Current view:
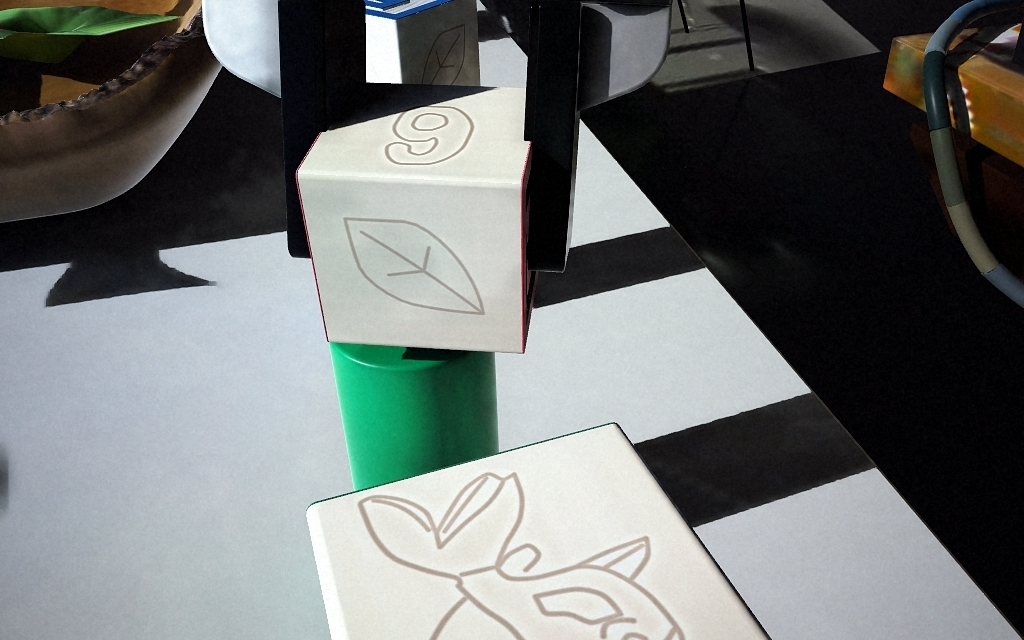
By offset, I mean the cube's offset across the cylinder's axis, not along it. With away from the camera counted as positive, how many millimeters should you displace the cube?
4.6 mm

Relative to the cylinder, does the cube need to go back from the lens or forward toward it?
Back from the lens, 4.6 mm.

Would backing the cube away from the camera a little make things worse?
No

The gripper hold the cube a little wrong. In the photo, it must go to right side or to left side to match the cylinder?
Left side

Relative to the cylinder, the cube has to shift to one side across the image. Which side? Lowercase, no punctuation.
left

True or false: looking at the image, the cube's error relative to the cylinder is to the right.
True

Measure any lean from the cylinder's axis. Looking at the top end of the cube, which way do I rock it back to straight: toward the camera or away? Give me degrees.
Away from the camera, 5.2°

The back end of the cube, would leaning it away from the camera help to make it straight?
Yes

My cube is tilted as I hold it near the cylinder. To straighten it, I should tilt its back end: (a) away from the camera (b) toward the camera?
a
